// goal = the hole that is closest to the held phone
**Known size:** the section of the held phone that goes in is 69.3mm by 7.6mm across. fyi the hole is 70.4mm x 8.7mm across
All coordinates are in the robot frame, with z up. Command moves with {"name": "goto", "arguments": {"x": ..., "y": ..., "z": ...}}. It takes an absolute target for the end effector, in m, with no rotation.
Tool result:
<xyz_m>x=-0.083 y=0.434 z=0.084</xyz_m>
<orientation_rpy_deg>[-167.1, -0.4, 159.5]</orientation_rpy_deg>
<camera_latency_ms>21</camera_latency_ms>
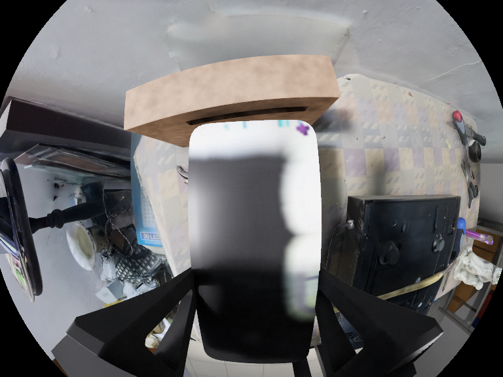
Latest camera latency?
21 ms
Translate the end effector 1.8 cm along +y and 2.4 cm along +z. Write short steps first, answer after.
Now at x=-0.083 y=0.434 z=0.084
Move by x=0.000 y=0.018 z=0.024
x: -0.083 + 0.000 = -0.083
y: 0.434 + 0.018 = 0.452
z: 0.084 + 0.024 = 0.108
So: {"name": "goto", "arguments": {"x": -0.083, "y": 0.452, "z": 0.108}}
